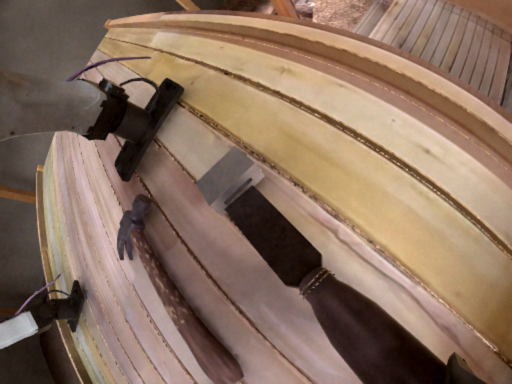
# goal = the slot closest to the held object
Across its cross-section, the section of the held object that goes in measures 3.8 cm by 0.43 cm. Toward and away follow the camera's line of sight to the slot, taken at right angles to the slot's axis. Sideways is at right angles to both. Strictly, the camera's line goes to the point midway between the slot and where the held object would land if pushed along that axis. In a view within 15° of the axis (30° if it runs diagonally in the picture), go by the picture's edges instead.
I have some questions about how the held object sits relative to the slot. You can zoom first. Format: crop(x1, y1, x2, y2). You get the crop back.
crop(200, 140, 360, 300)
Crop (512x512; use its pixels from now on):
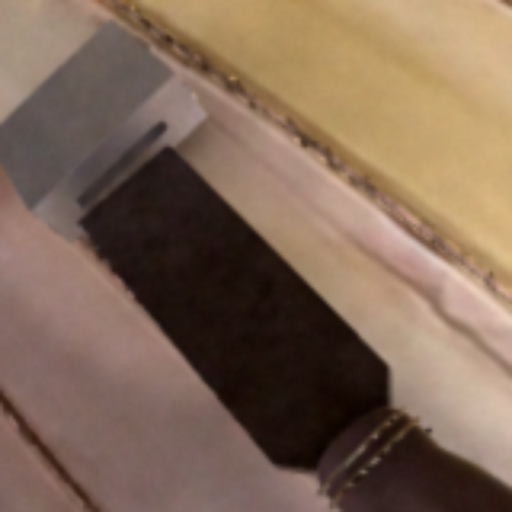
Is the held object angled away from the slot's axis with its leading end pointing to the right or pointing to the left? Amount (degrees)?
1° left
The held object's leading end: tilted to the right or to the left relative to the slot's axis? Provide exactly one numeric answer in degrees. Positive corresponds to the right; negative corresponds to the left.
-1
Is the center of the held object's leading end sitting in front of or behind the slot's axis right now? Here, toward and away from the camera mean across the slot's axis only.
behind
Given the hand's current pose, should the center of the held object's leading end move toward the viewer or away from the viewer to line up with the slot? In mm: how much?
2.7 mm toward
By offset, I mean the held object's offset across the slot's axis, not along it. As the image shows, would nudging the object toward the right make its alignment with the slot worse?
No
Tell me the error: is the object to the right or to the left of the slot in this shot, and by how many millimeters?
To the left, 3.4 millimeters
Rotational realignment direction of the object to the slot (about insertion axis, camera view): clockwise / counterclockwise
counterclockwise
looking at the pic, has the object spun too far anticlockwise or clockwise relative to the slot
clockwise
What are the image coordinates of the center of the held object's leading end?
[122, 183]
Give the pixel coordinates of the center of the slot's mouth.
[121, 164]
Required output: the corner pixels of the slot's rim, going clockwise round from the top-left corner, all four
[72, 202], [162, 118], [170, 127], [81, 210]
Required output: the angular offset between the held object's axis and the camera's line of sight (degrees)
41
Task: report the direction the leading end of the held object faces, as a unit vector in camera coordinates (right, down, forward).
[-0.49, -0.47, 0.73]
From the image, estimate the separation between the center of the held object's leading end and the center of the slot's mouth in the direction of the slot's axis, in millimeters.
4.1
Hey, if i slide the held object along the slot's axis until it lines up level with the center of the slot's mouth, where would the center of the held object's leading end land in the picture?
[117, 176]
